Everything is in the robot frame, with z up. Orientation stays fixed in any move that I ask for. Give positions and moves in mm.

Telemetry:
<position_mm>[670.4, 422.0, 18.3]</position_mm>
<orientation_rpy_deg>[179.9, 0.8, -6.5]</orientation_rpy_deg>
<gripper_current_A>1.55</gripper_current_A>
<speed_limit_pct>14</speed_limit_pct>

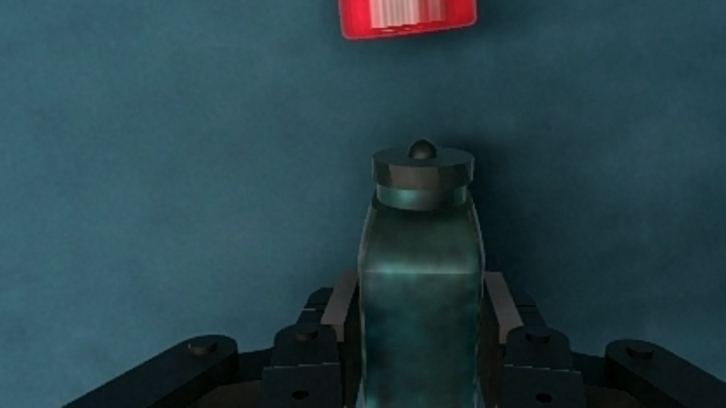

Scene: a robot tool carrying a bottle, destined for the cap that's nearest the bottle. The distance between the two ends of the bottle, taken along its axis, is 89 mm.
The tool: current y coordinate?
422.0
